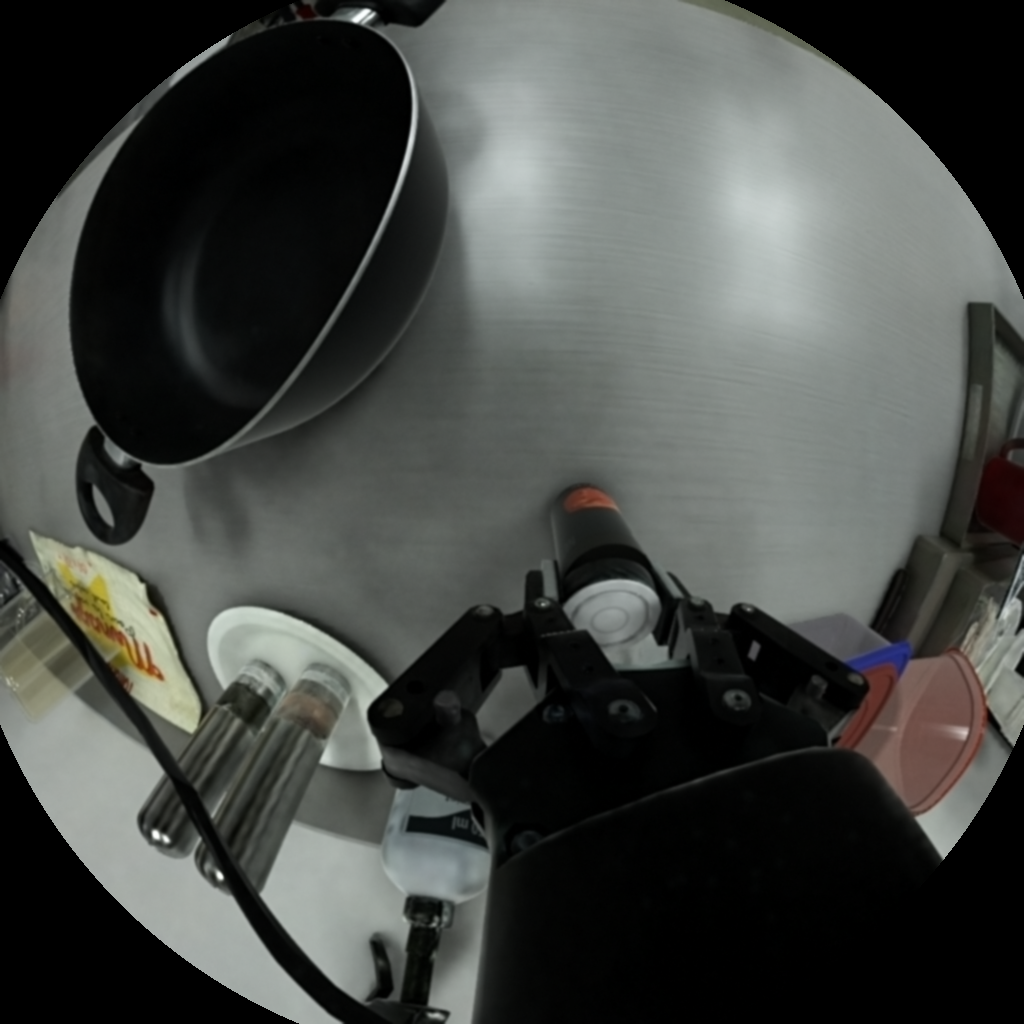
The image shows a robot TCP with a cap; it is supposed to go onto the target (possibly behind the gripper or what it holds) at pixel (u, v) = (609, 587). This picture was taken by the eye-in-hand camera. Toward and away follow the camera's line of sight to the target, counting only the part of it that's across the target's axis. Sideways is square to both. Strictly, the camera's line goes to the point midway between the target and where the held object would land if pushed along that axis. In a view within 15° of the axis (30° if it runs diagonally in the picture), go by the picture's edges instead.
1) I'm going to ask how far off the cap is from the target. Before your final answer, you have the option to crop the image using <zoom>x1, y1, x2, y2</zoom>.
<zoom>520, 470, 700, 650</zoom>
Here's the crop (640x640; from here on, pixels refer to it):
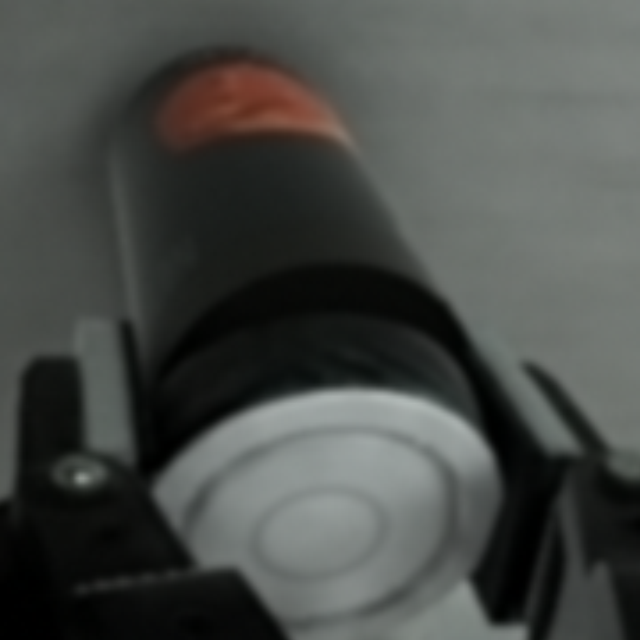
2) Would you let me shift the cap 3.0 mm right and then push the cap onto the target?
No. Tilt the cap's tail end 4 degrees right and 10 degrees to the near side, pivoting on its leading end. Then make that move, and guide it straight on.
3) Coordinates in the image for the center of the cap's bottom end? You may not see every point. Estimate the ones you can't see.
[303, 453]
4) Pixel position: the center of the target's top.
[318, 416]
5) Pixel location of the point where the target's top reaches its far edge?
[358, 542]
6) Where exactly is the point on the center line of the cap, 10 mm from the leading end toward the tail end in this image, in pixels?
[316, 517]
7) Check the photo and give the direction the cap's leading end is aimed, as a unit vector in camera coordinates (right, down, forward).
[0.04, -0.51, 0.86]
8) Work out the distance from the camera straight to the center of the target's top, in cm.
16.1 cm
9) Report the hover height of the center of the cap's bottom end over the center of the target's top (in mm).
6.6
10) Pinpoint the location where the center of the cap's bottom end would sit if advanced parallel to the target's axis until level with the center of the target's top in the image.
[293, 422]
